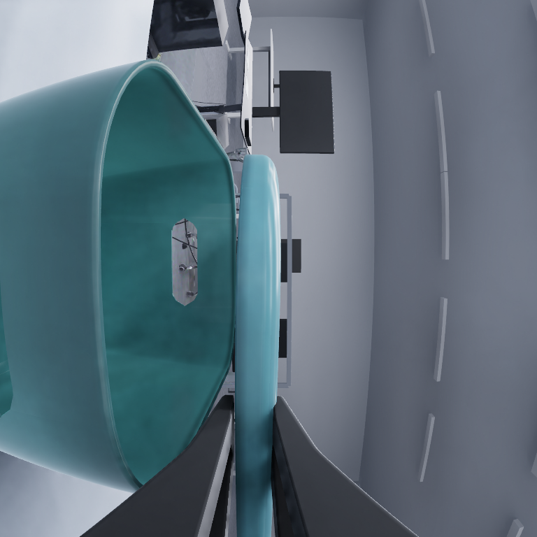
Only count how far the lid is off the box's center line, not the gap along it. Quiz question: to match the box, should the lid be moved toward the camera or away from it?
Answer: Toward it

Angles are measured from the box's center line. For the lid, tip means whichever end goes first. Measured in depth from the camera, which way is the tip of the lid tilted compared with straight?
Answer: Toward the camera

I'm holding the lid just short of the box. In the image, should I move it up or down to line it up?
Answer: up

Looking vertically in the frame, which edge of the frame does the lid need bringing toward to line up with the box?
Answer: The top edge

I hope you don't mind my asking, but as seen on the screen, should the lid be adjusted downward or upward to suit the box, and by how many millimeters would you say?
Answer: Upward, 36.1 mm
